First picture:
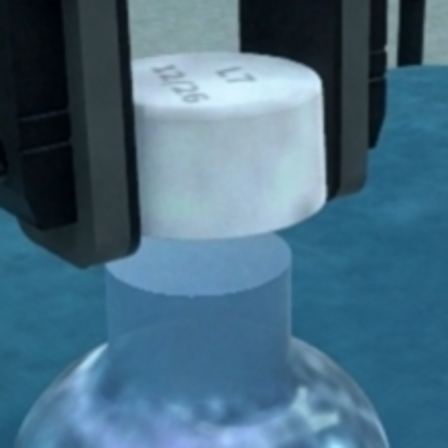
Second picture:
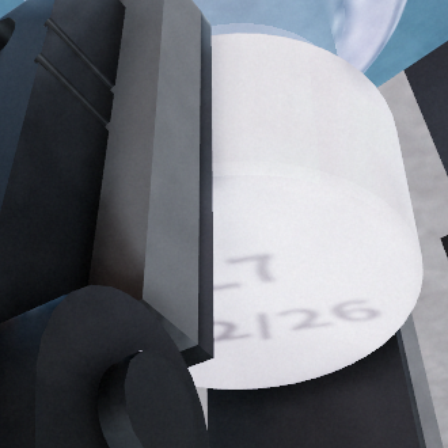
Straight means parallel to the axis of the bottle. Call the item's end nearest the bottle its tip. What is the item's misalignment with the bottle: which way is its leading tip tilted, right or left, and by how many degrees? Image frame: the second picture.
Right, 3 degrees
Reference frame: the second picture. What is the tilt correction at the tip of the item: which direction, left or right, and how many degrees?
Left, 3°
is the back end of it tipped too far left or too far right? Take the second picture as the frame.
left
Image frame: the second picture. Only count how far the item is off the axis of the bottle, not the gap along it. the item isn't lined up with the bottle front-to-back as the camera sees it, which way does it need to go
back, away from the camera
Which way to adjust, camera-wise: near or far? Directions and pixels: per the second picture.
Far.
